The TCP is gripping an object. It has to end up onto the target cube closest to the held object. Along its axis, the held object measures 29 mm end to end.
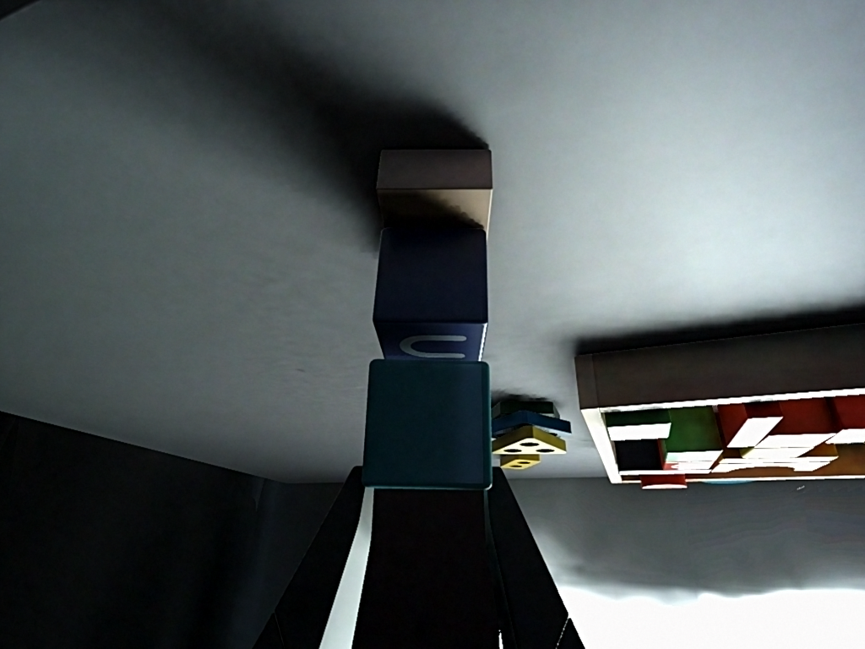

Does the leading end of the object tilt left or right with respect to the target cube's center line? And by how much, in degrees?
Left, 1°

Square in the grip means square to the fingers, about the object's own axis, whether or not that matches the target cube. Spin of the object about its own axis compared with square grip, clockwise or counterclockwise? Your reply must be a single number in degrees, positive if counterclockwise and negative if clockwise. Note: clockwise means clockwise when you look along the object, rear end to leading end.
-3

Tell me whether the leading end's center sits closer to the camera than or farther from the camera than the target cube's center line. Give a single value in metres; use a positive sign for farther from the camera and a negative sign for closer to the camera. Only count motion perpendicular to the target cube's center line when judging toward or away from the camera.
0.0004

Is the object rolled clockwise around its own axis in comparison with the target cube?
Yes

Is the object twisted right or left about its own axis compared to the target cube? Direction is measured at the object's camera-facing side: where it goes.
Right

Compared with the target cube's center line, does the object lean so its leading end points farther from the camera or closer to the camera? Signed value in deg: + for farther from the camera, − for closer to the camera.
-8

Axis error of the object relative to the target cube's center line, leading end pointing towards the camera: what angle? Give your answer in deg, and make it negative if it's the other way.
8
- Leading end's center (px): [429, 372]
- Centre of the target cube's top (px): [431, 345]
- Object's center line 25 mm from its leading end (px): [427, 469]
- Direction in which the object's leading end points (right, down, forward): [0.02, -0.95, 0.32]

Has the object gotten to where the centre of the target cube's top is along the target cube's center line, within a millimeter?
No
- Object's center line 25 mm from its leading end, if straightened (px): [425, 468]
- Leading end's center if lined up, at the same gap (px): [430, 371]
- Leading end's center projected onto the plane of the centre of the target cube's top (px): [430, 346]
